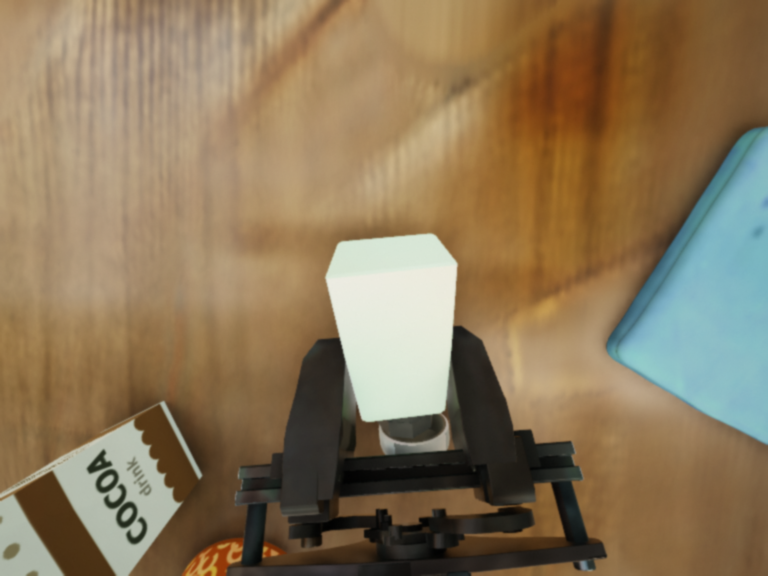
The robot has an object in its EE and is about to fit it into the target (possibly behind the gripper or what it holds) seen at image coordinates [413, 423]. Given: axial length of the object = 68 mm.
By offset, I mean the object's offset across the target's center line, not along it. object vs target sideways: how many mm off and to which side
3.0 mm, left
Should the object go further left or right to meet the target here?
right
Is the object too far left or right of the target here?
left
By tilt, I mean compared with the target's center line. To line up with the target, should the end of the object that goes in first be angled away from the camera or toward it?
toward
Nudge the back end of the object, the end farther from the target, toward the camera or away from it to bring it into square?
Away from it
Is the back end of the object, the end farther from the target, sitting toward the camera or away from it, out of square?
Toward the camera
